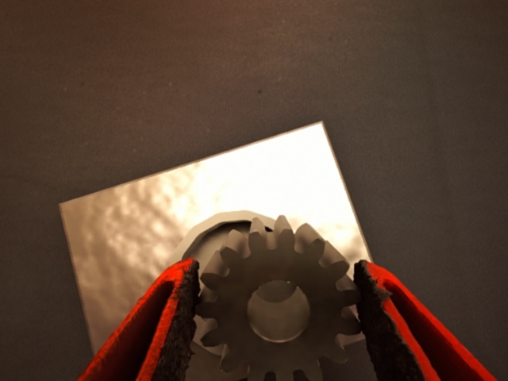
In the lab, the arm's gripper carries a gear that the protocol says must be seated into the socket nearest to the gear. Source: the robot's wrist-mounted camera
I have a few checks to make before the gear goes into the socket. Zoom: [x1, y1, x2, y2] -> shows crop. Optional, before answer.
[90, 71, 400, 381]
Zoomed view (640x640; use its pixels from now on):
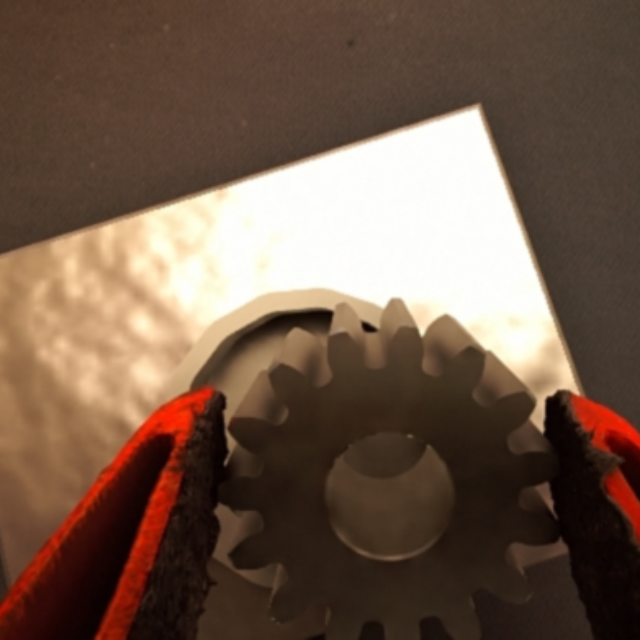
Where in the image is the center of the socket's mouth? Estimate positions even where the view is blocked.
(307, 435)
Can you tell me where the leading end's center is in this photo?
(381, 430)
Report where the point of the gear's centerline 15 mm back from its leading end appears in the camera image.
(385, 465)
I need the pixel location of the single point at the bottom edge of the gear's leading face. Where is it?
(381, 562)
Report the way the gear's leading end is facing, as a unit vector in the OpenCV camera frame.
[0.02, -0.05, 1.00]
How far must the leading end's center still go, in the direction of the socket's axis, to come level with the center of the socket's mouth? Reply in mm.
Hard to tell when looking along the axis: about 18 to 32 mm. A side view would help.
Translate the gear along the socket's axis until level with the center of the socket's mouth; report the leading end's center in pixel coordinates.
(378, 415)
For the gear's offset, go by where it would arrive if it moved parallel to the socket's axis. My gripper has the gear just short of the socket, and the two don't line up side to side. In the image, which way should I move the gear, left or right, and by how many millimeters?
Left, 13.4 mm
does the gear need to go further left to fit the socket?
yes
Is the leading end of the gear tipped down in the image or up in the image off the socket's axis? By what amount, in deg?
10° up
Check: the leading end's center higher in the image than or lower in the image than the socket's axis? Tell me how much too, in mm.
3.8 mm higher
